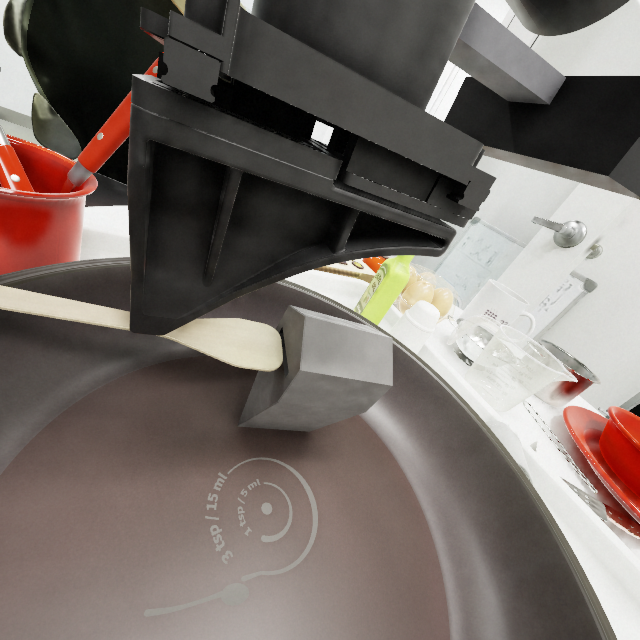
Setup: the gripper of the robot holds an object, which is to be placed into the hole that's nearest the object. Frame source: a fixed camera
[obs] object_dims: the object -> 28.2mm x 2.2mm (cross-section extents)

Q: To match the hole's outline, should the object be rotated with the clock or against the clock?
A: against

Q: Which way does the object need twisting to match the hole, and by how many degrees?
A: Counterclockwise, 4°

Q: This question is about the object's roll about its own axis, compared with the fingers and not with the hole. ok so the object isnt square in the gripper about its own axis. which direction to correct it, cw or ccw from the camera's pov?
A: ccw

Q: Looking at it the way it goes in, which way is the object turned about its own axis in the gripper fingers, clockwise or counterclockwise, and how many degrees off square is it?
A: 12° clockwise

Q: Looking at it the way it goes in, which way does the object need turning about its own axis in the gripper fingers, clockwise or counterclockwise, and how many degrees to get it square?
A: 12° counterclockwise
